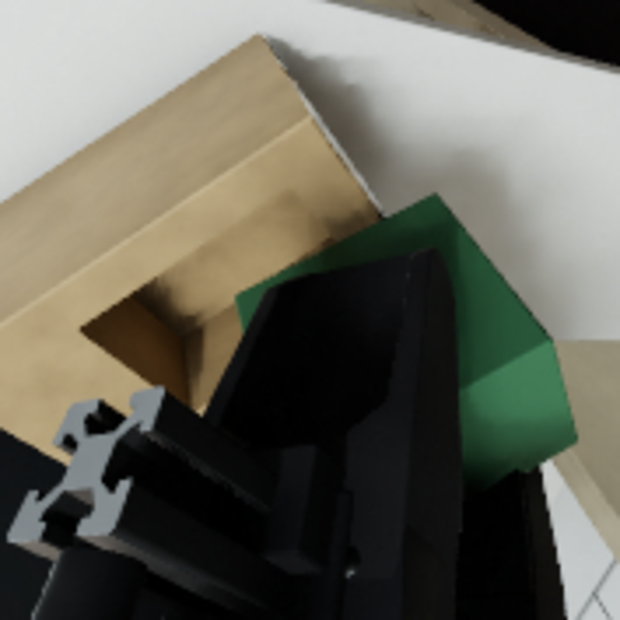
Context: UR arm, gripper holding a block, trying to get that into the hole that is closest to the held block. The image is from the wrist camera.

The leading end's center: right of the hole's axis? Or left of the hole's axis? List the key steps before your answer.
Leading end at [361, 290], hole at [237, 307]
Gap along the axis ≈ 10.4 mm
Pushed straight in, it lands at [344, 257]
Its miss has a component of 118.0 px right
Scale that way ≈ 5.42 px/mm
Offset = 118.0 / 5.42 = 21.8 mm
Answer: Right
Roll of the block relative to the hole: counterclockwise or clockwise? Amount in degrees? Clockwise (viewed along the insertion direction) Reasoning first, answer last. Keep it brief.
Across its leading end, its midline runs from [264, 341] to [454, 242]
Matched to the hole, that would run from [272, 351] to [449, 230]
So it's rolled about 9° clockwise
Answer: Clockwise, 9 degrees
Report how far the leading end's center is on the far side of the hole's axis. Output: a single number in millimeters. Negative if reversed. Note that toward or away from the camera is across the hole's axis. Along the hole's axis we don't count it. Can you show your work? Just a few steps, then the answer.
Leading end at [361, 290], hole at [237, 307]
Gap along the axis ≈ 10.4 mm
Pushed straight in, it lands at [344, 257]
Its miss has a component of 7.2 px toward the camera
Scale that way ≈ 4.08 px/mm
Offset = 7.2 / 4.08 = 1.8 mm
Answer: -1.8
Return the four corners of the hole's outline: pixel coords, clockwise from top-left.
[76, 330], [290, 185], [373, 288], [191, 414]
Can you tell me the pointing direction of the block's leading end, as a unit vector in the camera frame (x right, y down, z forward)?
[-0.37, -0.48, 0.80]
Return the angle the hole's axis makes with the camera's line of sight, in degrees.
40 degrees
